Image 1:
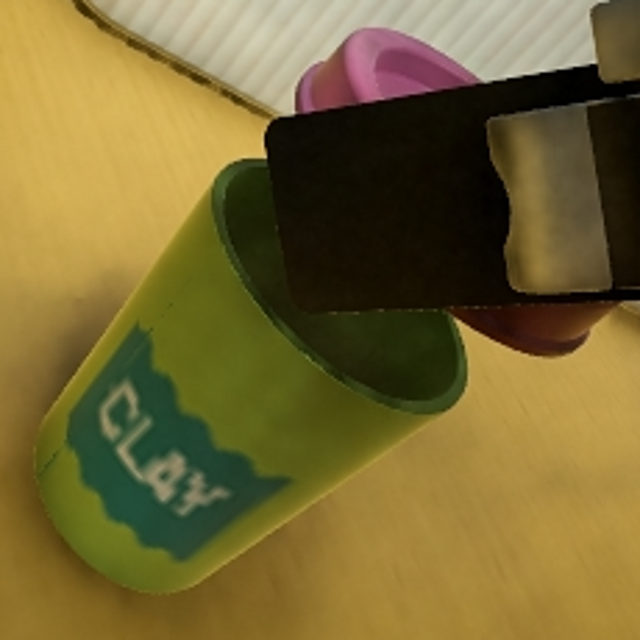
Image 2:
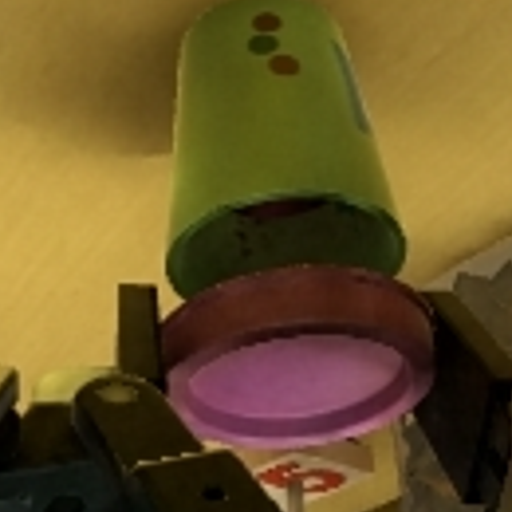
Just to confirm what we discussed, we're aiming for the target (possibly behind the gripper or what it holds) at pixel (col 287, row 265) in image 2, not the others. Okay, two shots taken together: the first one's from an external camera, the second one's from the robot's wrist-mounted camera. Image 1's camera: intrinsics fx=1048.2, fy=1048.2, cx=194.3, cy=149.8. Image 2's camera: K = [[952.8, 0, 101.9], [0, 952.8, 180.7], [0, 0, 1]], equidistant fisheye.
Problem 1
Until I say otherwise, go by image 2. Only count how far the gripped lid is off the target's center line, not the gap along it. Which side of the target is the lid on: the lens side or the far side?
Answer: the lens side
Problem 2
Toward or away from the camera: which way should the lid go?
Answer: Away from the camera
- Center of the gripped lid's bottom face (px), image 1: (441, 201)
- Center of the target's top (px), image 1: (344, 274)
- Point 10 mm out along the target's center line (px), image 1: (391, 228)
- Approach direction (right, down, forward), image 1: [-0.57, 0.68, 0.46]
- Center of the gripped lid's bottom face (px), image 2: (293, 344)
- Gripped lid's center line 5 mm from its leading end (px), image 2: (296, 370)
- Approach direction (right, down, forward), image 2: [0.02, -0.79, 0.62]
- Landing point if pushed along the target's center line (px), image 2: (285, 259)
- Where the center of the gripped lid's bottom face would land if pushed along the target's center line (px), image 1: (356, 285)
